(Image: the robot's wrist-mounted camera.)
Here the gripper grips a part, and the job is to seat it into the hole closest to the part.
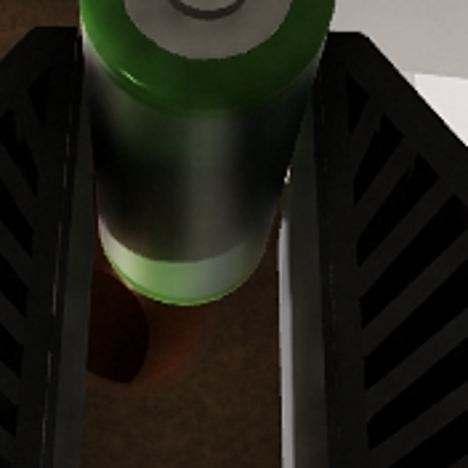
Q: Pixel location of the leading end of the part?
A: (183, 224)
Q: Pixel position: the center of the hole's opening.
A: (128, 303)
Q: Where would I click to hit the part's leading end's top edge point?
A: (181, 143)
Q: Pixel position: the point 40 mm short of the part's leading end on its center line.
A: (200, 41)
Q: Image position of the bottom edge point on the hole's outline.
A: (129, 383)
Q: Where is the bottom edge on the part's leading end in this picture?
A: (186, 307)
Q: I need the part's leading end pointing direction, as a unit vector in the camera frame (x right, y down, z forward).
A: [0.06, 0.37, 0.93]
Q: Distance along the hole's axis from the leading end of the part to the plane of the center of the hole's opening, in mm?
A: Hard to tell when looking along the axis: roughly 20 to 36 mm. A side view would help.
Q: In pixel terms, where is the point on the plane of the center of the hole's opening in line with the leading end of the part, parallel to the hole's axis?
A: (132, 265)
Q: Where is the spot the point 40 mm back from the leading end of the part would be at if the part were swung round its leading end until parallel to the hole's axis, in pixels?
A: (323, 109)
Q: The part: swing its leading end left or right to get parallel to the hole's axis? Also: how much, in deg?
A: left, 10°
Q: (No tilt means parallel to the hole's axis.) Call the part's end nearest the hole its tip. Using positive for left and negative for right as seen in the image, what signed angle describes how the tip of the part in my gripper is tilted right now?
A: -10°
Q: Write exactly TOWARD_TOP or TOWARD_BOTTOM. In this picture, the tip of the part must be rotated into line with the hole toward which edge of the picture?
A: TOWARD_TOP
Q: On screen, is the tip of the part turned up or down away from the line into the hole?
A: down
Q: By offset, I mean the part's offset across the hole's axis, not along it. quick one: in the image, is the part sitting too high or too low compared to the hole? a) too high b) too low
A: a
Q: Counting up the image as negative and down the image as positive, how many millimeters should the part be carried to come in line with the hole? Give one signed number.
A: +3.6 mm
